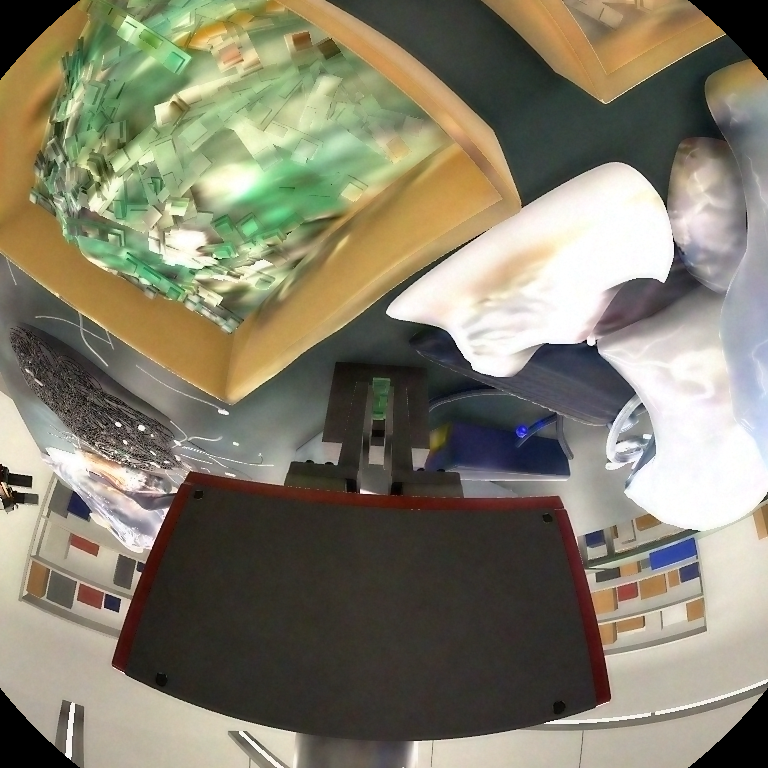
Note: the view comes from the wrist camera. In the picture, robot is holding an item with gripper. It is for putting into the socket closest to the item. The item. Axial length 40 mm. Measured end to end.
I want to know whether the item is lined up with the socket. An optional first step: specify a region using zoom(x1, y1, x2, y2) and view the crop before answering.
zoom(330, 380, 430, 480)
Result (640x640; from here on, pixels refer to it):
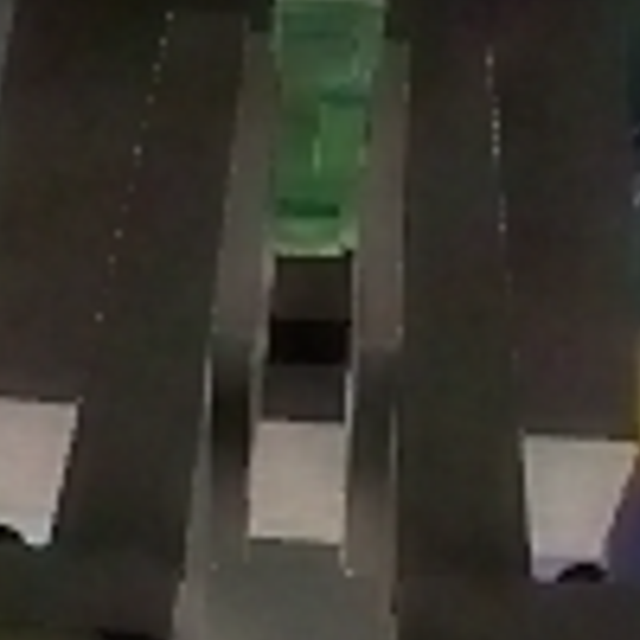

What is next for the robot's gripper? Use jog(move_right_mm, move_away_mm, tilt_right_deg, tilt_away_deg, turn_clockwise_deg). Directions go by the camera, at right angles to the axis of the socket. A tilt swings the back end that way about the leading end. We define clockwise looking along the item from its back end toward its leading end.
jog(0.1, 1.7, 0, 3, 0)

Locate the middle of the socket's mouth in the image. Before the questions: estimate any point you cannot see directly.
x=309, y=341

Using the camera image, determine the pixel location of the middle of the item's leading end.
x=315, y=246

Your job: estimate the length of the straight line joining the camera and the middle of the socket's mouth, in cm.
22.3 cm

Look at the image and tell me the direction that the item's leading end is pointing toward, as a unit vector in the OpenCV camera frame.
[-0.04, 0.57, 0.82]

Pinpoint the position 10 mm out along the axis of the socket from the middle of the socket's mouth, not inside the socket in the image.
x=312, y=292

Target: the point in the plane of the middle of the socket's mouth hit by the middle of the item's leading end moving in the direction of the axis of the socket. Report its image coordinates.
x=307, y=355
